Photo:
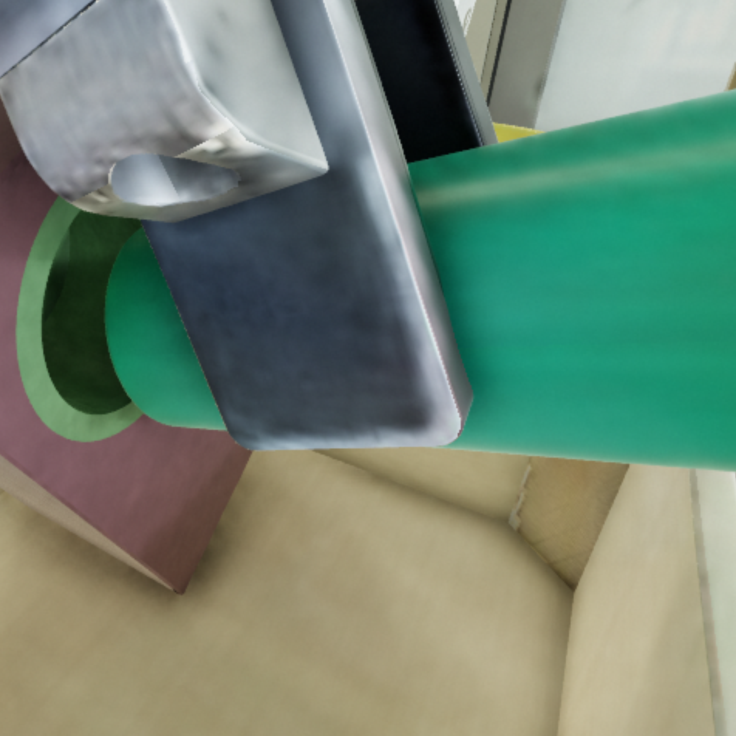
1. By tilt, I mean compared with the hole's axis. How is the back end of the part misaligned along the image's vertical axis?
Tilted up
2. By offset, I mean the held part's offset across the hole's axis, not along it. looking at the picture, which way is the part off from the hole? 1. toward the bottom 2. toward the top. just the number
1
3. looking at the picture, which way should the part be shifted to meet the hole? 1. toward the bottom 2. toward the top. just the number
2
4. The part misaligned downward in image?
Yes
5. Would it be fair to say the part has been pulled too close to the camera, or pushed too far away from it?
pushed
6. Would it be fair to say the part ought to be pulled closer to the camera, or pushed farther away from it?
pulled
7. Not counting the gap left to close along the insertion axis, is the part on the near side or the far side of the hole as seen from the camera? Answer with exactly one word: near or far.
far
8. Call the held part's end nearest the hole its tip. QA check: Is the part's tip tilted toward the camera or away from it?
The tip is tilted 10° away from the camera.
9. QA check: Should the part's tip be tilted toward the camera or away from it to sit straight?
The tip should be tilted 10° toward the camera.
